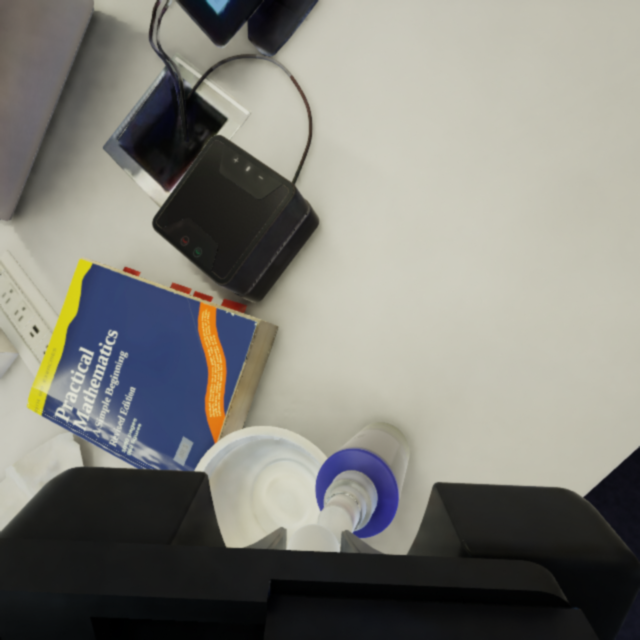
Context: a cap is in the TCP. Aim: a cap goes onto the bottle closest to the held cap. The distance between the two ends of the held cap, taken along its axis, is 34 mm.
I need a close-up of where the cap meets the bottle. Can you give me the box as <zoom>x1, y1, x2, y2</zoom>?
<zoom>260, 490, 390, 620</zoom>
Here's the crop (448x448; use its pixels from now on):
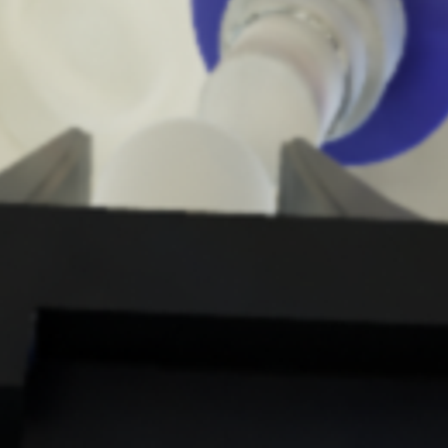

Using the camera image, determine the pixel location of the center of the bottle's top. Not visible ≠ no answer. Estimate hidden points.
(257, 122)

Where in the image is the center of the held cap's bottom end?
(183, 219)

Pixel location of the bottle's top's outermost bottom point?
(257, 191)

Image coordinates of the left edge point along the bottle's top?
(195, 115)

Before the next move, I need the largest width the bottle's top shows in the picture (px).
140

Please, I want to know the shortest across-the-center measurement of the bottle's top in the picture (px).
120

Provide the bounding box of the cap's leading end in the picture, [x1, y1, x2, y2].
[91, 117, 276, 325]

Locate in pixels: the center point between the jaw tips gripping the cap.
(180, 167)

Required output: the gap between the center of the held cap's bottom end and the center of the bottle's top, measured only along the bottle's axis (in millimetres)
23

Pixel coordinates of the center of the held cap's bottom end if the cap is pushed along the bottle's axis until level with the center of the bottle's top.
(232, 144)

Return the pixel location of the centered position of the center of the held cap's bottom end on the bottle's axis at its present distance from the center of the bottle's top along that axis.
(212, 195)

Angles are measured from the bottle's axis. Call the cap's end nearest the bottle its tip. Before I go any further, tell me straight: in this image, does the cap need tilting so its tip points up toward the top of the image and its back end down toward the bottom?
Yes

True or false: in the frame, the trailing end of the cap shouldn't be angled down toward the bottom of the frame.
False

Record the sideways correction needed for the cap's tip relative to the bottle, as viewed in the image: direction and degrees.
Right, 16°

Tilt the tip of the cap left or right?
Right

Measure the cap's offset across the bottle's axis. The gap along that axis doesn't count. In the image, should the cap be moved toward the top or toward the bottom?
Top

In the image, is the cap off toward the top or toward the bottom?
Bottom
